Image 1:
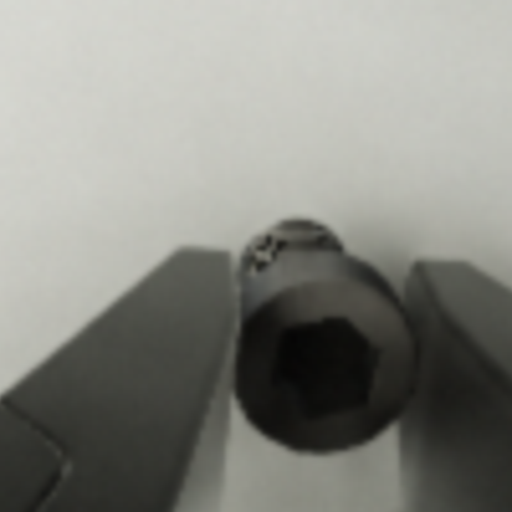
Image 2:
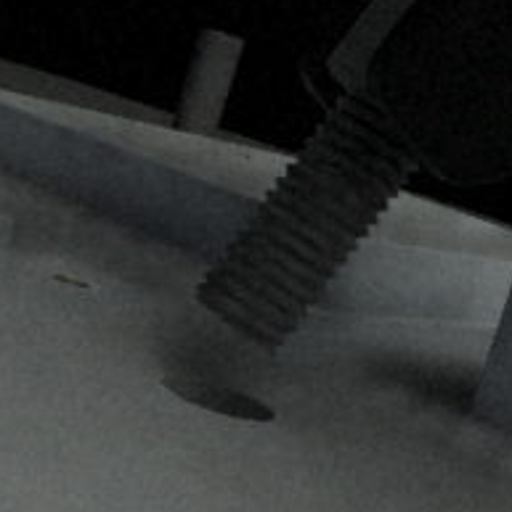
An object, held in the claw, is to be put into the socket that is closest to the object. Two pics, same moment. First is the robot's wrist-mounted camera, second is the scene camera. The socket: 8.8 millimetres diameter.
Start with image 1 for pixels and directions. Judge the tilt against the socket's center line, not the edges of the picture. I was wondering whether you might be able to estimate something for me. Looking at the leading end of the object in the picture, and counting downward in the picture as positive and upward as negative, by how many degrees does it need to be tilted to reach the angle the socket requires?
+21°

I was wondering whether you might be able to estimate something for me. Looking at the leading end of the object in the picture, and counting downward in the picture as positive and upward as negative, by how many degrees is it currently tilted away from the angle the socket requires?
-21°
